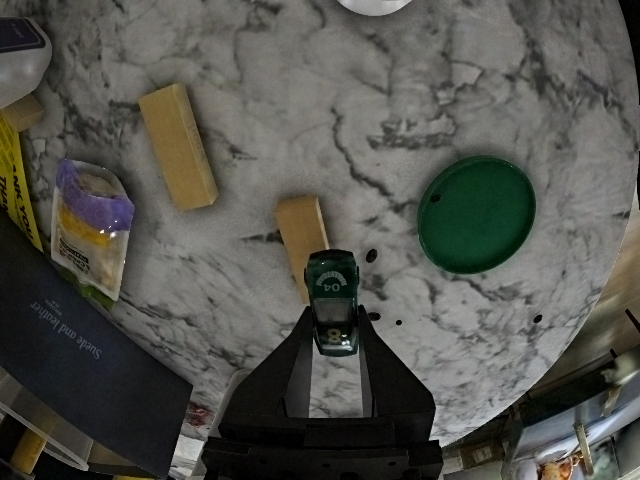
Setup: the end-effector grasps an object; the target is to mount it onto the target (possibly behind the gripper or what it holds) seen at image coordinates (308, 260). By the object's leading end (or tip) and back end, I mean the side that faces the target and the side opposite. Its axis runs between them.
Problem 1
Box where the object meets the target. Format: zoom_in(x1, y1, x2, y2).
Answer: zoom_in(210, 150, 420, 360)
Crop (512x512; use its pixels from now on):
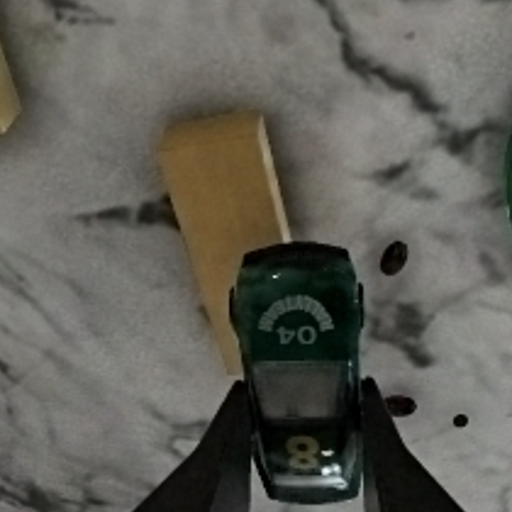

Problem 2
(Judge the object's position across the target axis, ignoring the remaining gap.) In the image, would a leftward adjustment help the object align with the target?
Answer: Yes

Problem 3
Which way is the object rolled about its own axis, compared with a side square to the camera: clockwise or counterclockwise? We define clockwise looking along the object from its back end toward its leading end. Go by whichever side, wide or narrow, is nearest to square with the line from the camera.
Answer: counterclockwise

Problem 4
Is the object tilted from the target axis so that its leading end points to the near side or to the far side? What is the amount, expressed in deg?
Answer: far side, 0.4°

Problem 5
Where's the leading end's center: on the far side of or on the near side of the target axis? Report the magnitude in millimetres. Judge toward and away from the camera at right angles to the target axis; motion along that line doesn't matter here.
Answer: far side, 1 mm

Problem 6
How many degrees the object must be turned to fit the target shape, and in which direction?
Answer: 6.4° counterclockwise

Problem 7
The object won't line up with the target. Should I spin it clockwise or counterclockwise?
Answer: Spin it 6.4° counterclockwise.

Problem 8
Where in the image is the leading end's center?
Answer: (303, 355)

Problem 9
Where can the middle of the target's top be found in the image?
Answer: (240, 268)

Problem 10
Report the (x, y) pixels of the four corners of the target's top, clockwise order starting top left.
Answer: (153, 150), (258, 131), (314, 366), (227, 377)

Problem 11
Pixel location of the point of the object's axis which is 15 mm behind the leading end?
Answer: (302, 402)

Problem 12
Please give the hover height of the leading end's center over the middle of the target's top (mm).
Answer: 31 mm

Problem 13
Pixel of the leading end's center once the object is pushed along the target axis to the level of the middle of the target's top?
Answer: (303, 275)

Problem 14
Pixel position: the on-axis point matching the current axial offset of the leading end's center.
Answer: (231, 348)
